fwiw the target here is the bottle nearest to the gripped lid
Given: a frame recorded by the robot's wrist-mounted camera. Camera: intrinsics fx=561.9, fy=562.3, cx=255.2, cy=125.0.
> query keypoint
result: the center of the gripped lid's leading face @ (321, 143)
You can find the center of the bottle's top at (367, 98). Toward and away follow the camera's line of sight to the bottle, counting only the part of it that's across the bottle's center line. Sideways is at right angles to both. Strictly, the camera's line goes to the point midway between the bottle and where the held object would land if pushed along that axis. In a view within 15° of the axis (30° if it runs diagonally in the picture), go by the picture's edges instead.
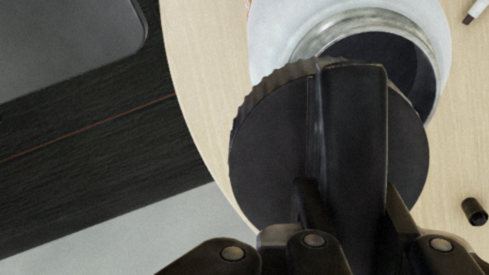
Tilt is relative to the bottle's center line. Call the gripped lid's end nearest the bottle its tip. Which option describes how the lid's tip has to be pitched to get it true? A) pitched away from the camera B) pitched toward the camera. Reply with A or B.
B
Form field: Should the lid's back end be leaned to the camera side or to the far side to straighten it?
The back end should be leaned 6° to the far side.
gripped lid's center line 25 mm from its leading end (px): (331, 173)
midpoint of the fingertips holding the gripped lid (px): (340, 207)
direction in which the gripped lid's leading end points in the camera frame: [-0.02, -0.37, 0.93]
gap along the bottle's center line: 17 mm
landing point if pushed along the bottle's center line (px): (315, 121)
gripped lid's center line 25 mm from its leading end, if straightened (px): (331, 180)
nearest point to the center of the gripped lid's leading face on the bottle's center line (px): (377, 118)
